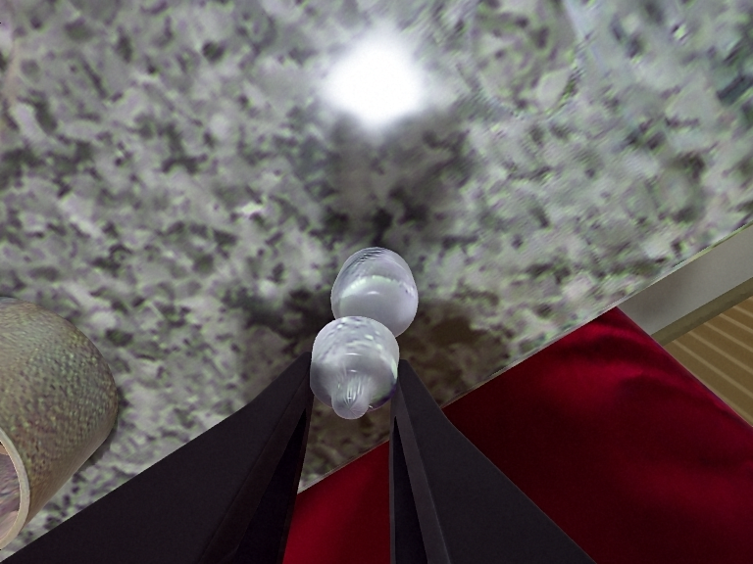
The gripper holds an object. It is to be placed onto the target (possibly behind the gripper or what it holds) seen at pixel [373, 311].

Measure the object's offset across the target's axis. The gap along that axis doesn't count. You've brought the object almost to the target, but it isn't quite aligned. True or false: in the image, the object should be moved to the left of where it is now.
False

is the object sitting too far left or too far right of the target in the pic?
too far left

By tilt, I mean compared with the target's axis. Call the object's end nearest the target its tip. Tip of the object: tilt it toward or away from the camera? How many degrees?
Away, 13.1°

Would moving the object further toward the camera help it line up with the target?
Yes

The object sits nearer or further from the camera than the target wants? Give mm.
Further, 2 mm.
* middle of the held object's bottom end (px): (356, 348)
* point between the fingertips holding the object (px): (354, 372)
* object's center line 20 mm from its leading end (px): (350, 406)
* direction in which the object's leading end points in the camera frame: [0.04, -0.53, 0.85]
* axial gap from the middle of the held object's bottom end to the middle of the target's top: 23 mm
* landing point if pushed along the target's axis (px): (361, 314)
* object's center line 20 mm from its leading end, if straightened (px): (351, 390)
